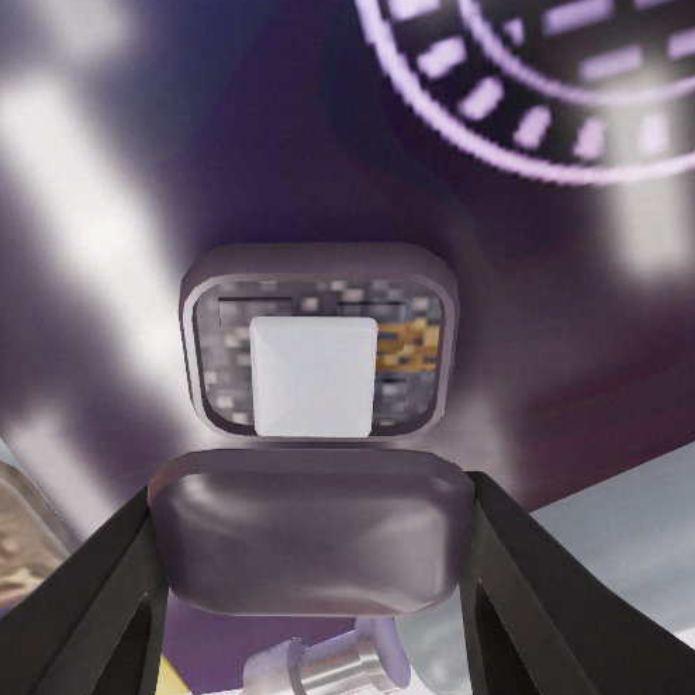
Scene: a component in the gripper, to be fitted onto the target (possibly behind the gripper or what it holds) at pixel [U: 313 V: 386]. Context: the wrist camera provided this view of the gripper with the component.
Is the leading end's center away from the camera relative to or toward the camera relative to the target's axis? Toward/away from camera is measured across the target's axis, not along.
away
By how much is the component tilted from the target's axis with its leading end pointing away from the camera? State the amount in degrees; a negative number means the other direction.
-5
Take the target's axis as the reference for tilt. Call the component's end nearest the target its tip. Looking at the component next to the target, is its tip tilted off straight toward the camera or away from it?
Its tip is tilted off toward the camera.
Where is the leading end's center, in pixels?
(311, 530)
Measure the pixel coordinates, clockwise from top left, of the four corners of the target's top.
(247, 326), (379, 327), (371, 440), (253, 439)
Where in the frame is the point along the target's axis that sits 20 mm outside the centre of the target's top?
(311, 478)
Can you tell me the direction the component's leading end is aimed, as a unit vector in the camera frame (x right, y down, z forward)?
[0.02, -0.65, 0.76]
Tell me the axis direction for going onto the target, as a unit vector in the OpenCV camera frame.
[0.03, -0.58, 0.81]
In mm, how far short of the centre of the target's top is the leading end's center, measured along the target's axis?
26.5 mm
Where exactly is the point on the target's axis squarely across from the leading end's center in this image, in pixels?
(311, 514)
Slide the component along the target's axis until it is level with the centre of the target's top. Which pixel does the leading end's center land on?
(312, 401)
